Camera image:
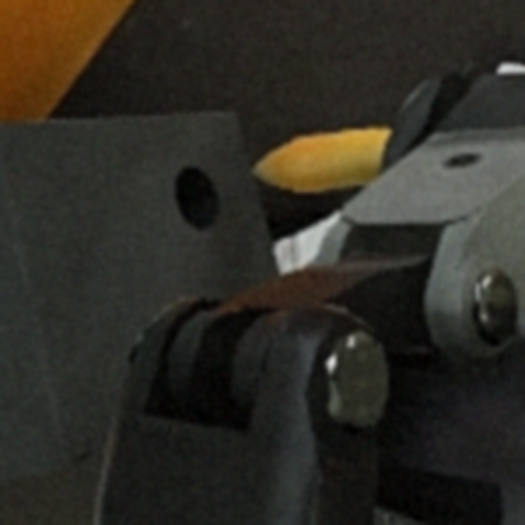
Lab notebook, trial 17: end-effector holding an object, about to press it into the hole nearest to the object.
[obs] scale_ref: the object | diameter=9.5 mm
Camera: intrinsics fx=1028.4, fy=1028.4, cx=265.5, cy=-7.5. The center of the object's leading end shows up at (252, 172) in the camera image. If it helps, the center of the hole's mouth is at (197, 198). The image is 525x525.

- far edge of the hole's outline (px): (216, 191)
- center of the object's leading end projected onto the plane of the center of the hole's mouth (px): (227, 181)
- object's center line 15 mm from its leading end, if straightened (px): (319, 146)
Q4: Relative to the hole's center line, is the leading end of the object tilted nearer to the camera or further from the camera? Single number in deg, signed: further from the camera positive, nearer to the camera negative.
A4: 3
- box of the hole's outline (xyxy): [174, 166, 219, 230]
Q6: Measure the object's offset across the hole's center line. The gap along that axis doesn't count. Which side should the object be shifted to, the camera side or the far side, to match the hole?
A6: The camera side, 9.9 mm.
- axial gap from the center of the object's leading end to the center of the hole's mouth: 5.9 mm
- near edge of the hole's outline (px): (177, 206)
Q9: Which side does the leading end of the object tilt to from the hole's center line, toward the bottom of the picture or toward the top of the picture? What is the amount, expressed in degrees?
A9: 10° up
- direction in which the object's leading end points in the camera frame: [-0.79, 0.21, 0.57]
